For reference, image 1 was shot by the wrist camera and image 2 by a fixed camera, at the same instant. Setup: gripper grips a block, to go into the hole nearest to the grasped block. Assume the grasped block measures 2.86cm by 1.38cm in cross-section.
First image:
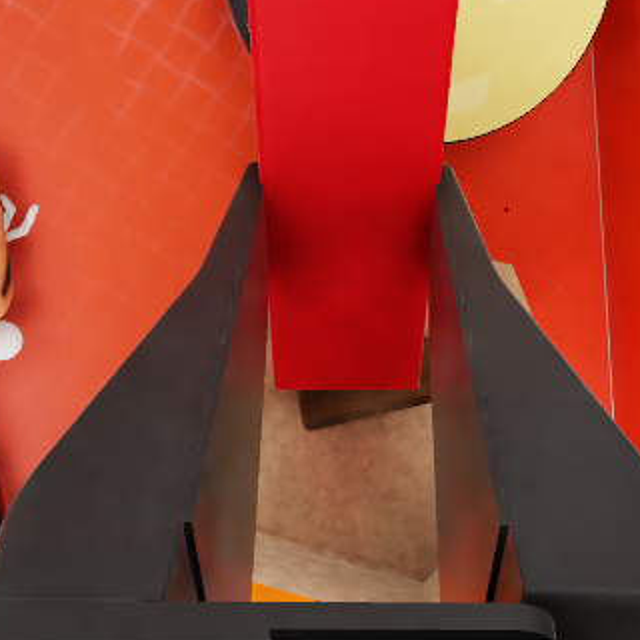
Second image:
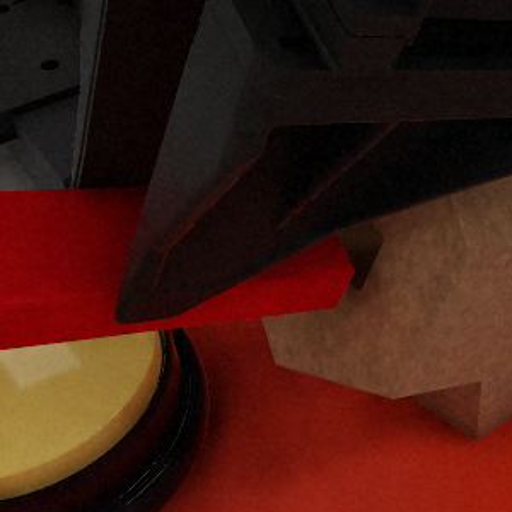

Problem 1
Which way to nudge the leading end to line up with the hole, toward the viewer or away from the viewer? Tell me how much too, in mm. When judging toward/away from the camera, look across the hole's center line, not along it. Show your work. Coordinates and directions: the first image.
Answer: The first image: leading end at (346, 366), hole at (369, 382)
The second image: leading end at (323, 243), hole at (335, 227)
Let g be the gap along the axis, d the offset away from the first image's camera, and s the offset to the right in the first image
s ≈ -4.2 mm
In the first image it looks 3.8 mm out along the axis: 0.51 g + 0.86 d + 0.02 s = 3.8
In the second image it looks 2.8 mm out along the axis: 0.76 g + 0.43 d + 0.48 s = 2.8
Solving: g = 5.7 mm, d = 1.1 mm
So: toward, 1.1 mm

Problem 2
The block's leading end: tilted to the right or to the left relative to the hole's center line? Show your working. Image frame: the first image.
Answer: Leading end at (346, 366)
50 mm back along its center line: (349, 164)
If it were straight, that would be at (318, 201)
The difference has a component of 36.4 px to the right
At about 6.24 px/mm, that's 36.4 / 6.24 = 5.8 mm
Its back end leans asin(5.8 / 50) = 7° that way, so its leading end points to the left
So: left

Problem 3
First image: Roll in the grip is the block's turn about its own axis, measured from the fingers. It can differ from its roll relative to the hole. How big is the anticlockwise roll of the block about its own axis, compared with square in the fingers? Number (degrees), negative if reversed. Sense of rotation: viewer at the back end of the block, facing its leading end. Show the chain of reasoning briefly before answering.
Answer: Across its leading end, its midline runs from (274, 366) to (417, 366)
Square in the fingers, that would run from (274, 365) to (417, 367)
So it's rolled about 1° anticlockwise
So: +1

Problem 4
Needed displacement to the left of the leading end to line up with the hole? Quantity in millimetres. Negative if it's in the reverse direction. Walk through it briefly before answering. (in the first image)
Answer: Leading end at (346, 366), hole at (369, 382)
Gap along the axis ≈ 5.6 mm
Pushed straight in, it lands at (348, 380)
Its miss has a component of 20.4 px to the left
Scale that way ≈ 4.88 px/mm
Offset = 20.4 / 4.88 = 4.2 mm
So: -4.2

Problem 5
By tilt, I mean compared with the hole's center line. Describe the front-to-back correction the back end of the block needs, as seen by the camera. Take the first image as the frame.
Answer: Leaning toward the camera

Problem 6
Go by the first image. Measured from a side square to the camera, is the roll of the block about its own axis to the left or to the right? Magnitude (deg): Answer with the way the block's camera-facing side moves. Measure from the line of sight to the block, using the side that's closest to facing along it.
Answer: right, 1°

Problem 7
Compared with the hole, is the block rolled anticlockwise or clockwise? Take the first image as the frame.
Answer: clockwise

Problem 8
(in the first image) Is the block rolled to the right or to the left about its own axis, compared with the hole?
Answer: left

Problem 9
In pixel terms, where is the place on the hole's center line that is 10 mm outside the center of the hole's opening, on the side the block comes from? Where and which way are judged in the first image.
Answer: (366, 356)

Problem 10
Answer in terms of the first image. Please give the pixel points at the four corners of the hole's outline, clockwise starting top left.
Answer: (290, 367), (431, 335), (451, 398), (304, 432)

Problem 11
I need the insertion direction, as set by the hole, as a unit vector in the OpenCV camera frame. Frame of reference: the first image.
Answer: [0.08, 0.56, 0.82]

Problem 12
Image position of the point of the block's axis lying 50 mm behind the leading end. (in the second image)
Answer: (97, 261)

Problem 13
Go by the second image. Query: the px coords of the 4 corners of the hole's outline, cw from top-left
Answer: (312, 163), (385, 238), (359, 292), (290, 216)

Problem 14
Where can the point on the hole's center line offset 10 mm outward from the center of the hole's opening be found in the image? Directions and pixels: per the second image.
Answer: (301, 228)

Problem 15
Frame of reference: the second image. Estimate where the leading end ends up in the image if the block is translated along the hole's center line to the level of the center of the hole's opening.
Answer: (342, 242)
